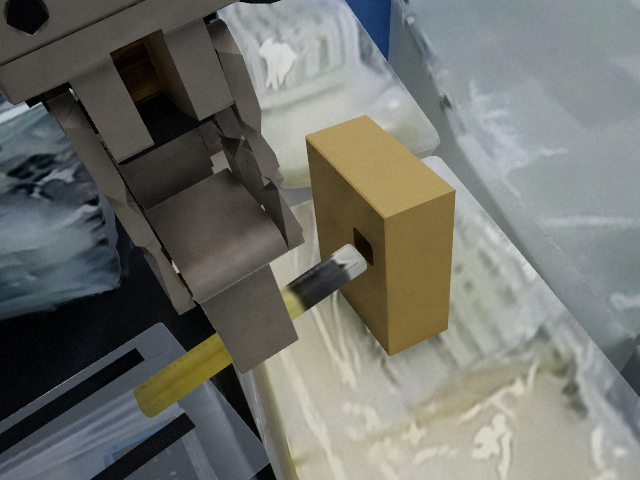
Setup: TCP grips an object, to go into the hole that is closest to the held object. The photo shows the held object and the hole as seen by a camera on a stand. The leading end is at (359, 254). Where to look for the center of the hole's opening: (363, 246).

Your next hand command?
Tilt the object's rear end 12 degrees toward the top of the picture and 7 degrees toward the viewer, pivoting on its leading end. Move the object 2.0 mm toward the top of the picture and 2.9 mm away from the viewer. Then push it straight in.
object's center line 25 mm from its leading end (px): (296, 297)
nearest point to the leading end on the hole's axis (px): (354, 250)
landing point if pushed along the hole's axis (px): (368, 251)
